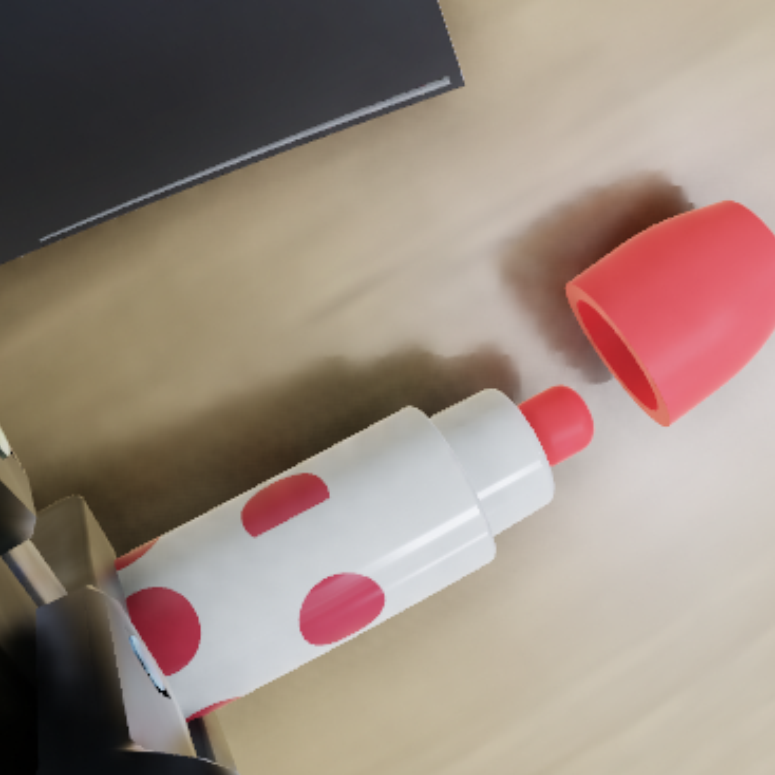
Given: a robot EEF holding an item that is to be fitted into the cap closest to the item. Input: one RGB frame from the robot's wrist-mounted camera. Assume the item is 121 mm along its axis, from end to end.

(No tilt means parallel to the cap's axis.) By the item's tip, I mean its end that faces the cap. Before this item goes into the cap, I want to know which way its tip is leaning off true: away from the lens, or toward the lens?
Away from the lens
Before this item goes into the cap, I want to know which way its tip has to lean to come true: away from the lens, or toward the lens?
Toward the lens
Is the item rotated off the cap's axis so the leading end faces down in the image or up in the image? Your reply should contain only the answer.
down
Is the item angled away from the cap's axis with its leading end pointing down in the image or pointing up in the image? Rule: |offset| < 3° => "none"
down
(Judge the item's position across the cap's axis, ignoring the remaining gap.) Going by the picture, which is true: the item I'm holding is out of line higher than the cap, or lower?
lower
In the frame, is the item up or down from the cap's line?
It's down from the line in the frame.
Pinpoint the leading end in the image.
[582, 409]
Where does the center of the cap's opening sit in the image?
[617, 355]
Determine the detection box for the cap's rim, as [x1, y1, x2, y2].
[577, 299, 658, 410]
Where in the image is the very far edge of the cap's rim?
[608, 363]
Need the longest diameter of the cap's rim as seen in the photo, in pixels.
135
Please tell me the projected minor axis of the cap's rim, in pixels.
25
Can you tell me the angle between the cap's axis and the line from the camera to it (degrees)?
79
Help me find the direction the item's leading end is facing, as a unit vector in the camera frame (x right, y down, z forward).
[0.88, -0.46, 0.13]
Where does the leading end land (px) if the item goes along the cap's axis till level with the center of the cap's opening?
[629, 374]
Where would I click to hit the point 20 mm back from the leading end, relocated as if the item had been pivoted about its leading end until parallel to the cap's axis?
[416, 526]
